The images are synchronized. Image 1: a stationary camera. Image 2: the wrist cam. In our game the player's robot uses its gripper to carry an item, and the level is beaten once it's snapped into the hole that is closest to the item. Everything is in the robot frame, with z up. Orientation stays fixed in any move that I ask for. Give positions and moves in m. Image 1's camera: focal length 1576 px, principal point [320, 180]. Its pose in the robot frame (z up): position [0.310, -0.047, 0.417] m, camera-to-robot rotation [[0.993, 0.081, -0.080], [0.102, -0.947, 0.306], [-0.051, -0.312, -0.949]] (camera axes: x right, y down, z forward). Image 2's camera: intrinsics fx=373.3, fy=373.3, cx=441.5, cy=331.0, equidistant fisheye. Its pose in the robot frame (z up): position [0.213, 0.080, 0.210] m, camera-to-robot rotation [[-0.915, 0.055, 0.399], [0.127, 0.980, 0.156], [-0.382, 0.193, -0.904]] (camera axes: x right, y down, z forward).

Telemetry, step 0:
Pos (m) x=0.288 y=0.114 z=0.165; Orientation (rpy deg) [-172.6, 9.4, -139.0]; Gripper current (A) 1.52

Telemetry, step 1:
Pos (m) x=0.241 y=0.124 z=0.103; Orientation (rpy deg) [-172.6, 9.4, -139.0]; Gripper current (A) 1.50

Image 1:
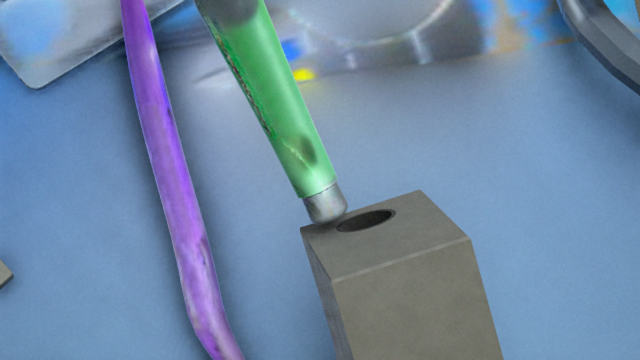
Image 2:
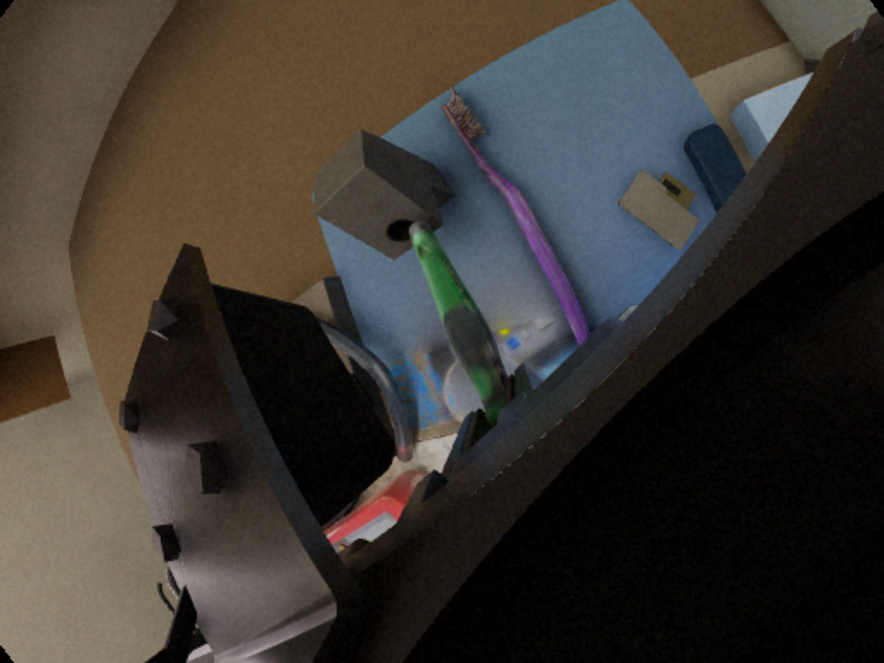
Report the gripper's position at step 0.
x=0.288 y=0.114 z=0.165
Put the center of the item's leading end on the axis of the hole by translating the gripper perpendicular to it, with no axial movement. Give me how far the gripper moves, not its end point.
x=0.007 y=0.002 z=0.002
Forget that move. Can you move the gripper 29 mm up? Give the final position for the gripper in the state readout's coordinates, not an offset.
x=0.241 y=0.124 z=0.132
